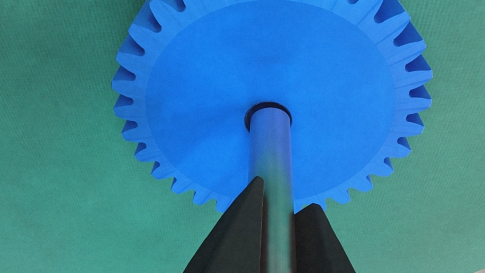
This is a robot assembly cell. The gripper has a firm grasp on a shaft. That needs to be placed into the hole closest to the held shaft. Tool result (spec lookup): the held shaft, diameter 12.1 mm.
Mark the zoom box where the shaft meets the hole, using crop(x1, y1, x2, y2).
crop(170, 50, 370, 250)
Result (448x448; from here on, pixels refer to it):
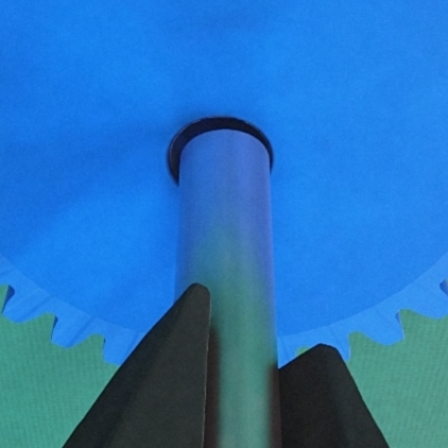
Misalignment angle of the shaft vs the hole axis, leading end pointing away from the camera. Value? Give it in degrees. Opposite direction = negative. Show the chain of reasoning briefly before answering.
If it were straight, the shaft would be seen about 37° from end-on
It's seen about 47° from end-on
Its back end leans 47 - 37 = 10° farther from the camera, so its leading end points closer to the camera
=> -10
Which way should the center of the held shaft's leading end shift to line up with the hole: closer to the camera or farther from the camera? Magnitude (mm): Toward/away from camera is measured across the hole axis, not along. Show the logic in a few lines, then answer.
Leading end at (224, 158), hole at (219, 160)
Gap along the axis ≈ 1.9 mm
Pushed straight in, it lands at (224, 150)
Its miss has a component of 9.7 px closer to the camera
Scale that way ≈ 5.74 px/mm
Offset = 9.7 / 5.74 = 1.7 mm
=> farther, 1.7 mm
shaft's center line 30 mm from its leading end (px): (224, 350)
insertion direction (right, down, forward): [0.04, -0.64, 0.77]
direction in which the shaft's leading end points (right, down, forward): [0.05, -0.76, 0.65]
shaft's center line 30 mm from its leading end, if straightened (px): (227, 324)
